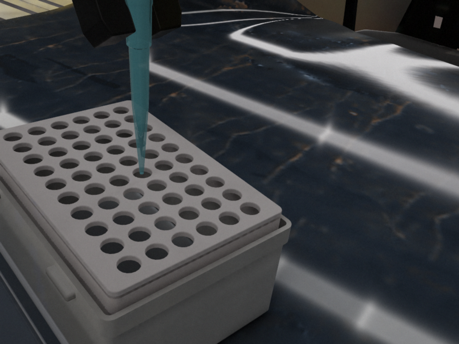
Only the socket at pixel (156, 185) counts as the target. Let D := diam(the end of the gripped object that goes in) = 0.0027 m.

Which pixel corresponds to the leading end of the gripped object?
[141, 173]
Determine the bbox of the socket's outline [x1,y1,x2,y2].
[146, 179, 166, 190]
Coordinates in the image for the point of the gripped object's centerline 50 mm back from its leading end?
[139, 53]
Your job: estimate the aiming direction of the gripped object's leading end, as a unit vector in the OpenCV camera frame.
[-0.09, 0.81, 0.58]
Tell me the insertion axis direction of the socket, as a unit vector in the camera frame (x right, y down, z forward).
[-0.11, 0.83, 0.54]
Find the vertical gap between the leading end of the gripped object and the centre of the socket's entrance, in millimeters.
3 mm
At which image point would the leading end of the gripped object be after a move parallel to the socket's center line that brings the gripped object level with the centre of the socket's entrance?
[141, 178]
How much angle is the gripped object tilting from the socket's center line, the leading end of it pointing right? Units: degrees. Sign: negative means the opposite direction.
+1
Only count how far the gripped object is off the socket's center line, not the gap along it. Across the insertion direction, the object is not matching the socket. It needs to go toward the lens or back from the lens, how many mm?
Toward the lens, 4 mm.
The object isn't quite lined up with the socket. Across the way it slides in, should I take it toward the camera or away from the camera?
toward
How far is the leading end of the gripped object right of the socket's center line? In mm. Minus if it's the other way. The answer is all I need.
-6
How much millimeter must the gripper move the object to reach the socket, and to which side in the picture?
6 mm to the right
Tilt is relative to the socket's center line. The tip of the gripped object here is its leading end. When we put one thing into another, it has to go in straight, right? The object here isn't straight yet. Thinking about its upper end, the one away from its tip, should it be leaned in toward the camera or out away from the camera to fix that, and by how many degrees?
Out away from the camera, 2 degrees.
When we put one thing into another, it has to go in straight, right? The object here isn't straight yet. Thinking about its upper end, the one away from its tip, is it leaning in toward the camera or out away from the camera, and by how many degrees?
In toward the camera, 2 degrees.
